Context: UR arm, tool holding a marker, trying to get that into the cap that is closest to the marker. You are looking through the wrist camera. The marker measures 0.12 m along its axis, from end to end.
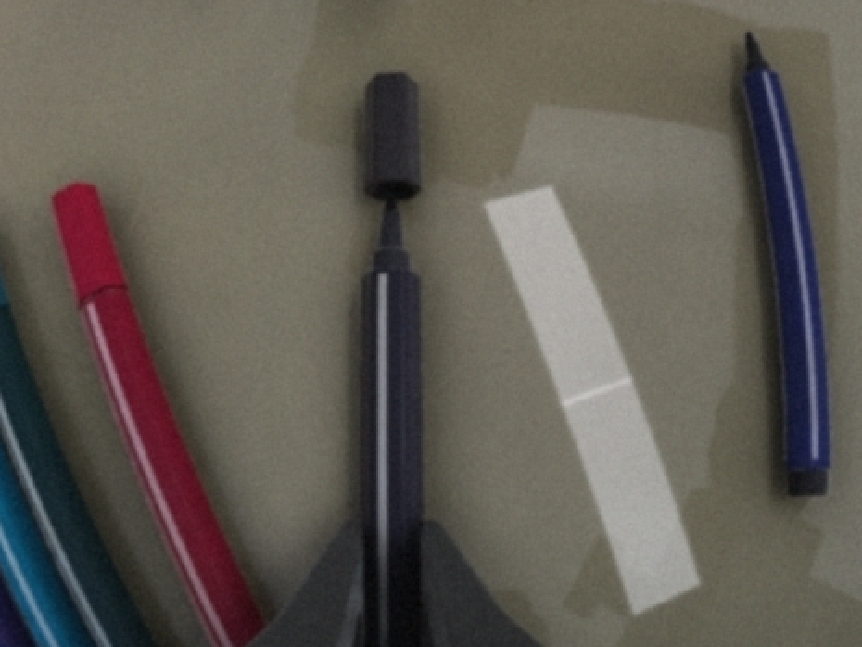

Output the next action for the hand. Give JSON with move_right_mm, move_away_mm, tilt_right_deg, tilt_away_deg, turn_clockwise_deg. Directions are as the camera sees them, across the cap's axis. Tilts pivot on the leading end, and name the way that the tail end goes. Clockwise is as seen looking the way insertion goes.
{"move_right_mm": 0.3, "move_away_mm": 0.8, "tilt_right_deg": 1, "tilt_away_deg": 2, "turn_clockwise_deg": 0}
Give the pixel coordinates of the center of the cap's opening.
(392, 190)
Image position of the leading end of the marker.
(391, 193)
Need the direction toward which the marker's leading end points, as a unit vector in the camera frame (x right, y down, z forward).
[-0.01, -0.97, 0.22]
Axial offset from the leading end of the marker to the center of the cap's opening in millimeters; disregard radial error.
0.9 mm
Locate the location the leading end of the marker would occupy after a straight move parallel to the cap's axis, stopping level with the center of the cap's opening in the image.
(391, 189)
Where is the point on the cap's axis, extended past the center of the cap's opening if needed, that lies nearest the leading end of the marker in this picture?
(392, 195)
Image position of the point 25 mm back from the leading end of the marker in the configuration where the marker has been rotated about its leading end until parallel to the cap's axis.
(393, 315)
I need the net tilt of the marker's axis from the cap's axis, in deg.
2°
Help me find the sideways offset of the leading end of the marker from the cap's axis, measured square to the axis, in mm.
0.8 mm
